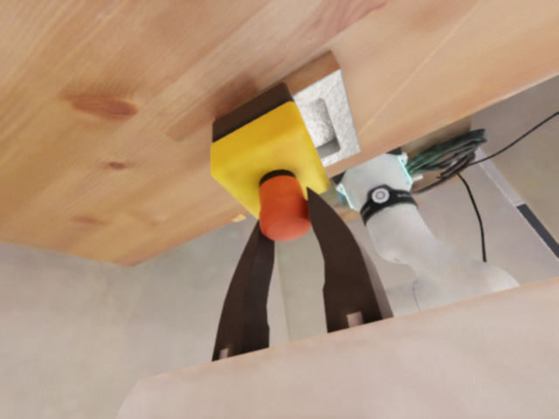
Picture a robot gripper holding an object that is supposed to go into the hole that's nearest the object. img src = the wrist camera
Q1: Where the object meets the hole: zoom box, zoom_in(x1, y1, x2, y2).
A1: zoom_in(100, 0, 400, 300)
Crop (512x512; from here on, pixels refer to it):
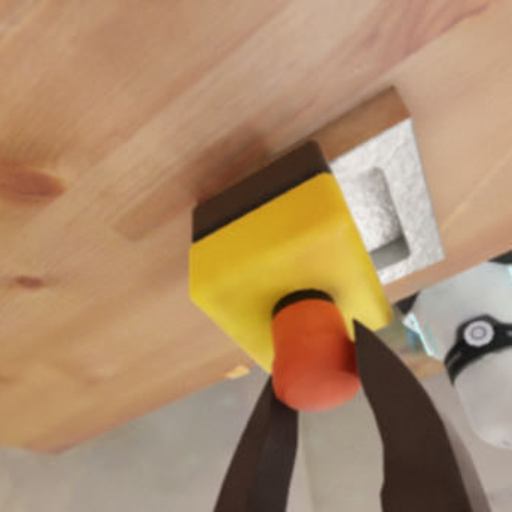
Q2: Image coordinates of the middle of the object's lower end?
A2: (283, 225)
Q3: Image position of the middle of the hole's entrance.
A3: (338, 244)
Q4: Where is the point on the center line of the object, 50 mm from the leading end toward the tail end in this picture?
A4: (295, 290)
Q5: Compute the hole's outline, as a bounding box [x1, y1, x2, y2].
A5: [250, 163, 412, 302]
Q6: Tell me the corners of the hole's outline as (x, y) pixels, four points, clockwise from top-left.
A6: (250, 231), (380, 163), (412, 256), (308, 302)
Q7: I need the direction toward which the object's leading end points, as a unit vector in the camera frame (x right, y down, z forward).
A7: [-0.16, -0.81, 0.57]
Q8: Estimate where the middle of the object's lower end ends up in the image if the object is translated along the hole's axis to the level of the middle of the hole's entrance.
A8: (281, 217)
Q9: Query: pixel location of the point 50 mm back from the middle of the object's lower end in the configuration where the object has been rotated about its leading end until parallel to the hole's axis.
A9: (296, 294)
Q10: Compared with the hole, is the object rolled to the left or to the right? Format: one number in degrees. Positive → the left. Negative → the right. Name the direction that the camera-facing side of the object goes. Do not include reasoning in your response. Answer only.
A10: -1.2
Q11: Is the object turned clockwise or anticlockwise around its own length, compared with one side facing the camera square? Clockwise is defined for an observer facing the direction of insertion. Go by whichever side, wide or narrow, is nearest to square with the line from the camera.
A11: anticlockwise
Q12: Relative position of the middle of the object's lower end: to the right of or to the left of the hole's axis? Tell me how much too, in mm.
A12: left, 28.4 mm
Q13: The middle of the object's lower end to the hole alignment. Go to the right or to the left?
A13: right
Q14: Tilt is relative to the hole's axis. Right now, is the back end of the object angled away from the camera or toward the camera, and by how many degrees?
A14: Toward the camera, 3.7 degrees
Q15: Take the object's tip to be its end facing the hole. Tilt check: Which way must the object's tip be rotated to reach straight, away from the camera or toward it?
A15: The tip must be rotated 3.7° toward the camera.
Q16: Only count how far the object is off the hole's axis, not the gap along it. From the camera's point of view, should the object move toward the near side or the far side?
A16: Toward the far side.
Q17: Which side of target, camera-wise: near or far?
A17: Near.
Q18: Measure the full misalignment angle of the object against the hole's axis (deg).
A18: 3.7 deg
